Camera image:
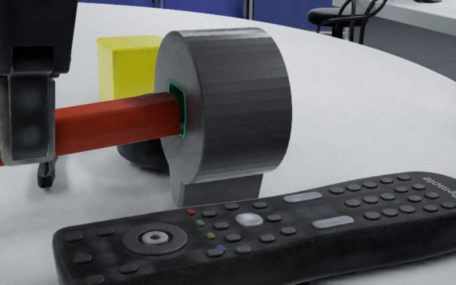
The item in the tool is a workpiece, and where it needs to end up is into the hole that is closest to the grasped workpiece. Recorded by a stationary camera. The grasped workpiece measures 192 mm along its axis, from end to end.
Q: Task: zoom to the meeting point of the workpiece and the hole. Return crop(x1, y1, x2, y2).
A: crop(40, 0, 210, 170)
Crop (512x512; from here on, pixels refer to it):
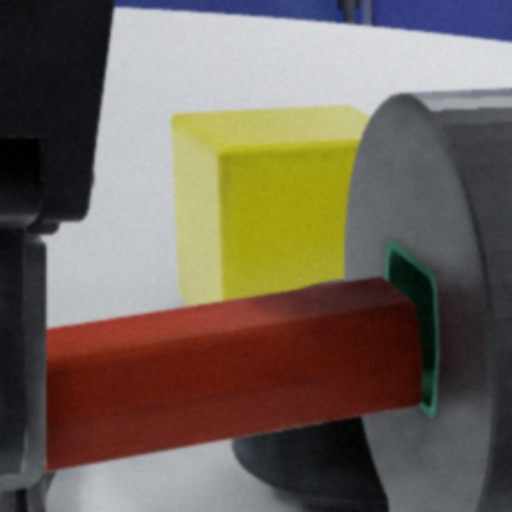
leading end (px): (401, 339)
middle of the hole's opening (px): (410, 327)
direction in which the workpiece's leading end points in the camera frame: [0.91, -0.18, 0.37]
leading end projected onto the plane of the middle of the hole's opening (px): (416, 338)
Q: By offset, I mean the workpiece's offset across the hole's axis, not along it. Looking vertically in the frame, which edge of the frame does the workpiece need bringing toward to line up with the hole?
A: The top edge
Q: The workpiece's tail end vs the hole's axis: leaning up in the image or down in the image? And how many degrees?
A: 3.8° down
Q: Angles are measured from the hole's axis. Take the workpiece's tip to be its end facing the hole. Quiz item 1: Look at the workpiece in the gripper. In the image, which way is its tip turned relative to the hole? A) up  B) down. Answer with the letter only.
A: A
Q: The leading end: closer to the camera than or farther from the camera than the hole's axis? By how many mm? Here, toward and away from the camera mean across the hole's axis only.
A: 2 mm closer
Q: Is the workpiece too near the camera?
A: Yes
